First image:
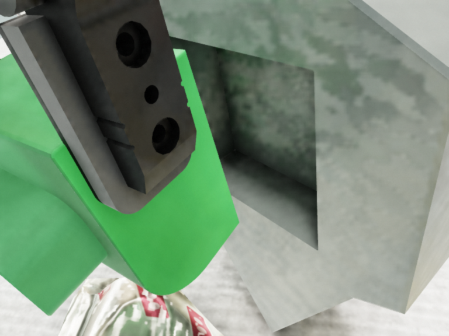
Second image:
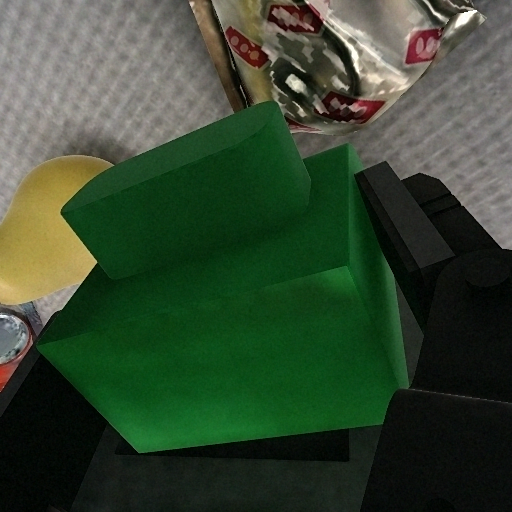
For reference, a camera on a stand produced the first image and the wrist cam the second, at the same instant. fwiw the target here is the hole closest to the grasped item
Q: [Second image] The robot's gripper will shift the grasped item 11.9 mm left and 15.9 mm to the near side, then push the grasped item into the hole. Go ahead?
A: Not yet. That move goes the wrong way. Swing the grasped item's rear end 11° right and 10° to the near side, pivoting on its leading end. Shift the grasped item 11.9 mm left and 15.9 mm to the far side. Then guide it straight in.

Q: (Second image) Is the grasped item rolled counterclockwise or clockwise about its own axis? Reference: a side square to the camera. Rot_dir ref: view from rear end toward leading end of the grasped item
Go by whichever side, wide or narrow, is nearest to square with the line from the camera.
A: clockwise

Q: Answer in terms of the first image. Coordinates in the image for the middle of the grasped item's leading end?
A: (140, 132)

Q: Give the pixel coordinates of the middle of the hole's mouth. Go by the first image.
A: (236, 139)

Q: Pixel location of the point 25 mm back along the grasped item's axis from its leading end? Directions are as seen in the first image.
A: (81, 183)

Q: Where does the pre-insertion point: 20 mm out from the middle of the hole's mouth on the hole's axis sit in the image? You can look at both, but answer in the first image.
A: (190, 169)

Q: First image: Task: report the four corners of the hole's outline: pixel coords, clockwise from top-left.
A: (158, 33), (313, 70), (318, 251), (198, 174)

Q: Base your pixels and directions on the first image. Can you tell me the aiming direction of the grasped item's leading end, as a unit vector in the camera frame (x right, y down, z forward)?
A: [0.55, -0.64, 0.53]

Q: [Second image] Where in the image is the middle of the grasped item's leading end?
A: (276, 334)

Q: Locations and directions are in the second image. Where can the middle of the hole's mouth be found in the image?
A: (242, 360)

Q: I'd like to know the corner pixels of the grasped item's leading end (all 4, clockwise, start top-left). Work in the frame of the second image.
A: (203, 288), (389, 237), (414, 420), (137, 453)

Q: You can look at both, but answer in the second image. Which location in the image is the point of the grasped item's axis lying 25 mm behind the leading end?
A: (234, 261)

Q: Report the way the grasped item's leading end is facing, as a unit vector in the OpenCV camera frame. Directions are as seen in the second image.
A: [0.42, 0.77, 0.48]

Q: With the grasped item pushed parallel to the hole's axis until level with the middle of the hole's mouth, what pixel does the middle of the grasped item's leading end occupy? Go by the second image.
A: (291, 388)

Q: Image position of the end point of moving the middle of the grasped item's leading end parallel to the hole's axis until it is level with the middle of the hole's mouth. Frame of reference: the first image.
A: (199, 100)

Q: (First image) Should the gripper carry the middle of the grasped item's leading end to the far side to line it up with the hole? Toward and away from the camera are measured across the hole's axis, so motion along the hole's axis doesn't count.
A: no

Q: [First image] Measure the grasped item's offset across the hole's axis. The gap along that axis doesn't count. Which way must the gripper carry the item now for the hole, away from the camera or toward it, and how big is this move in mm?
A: Toward the camera, 8.3 mm.
